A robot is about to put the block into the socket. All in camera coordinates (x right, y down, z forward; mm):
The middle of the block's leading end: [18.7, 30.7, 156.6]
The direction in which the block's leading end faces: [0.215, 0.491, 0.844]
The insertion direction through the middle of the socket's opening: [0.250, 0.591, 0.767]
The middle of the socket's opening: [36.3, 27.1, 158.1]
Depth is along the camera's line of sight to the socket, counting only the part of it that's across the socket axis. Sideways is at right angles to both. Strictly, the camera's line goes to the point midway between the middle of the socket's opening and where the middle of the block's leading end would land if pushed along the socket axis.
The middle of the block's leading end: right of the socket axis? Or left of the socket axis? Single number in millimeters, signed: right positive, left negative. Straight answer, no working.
-17.7
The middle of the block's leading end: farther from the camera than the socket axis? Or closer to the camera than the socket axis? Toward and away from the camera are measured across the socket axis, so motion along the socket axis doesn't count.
closer
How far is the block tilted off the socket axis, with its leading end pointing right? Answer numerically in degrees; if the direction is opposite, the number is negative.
-1
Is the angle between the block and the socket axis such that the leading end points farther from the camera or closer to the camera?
farther
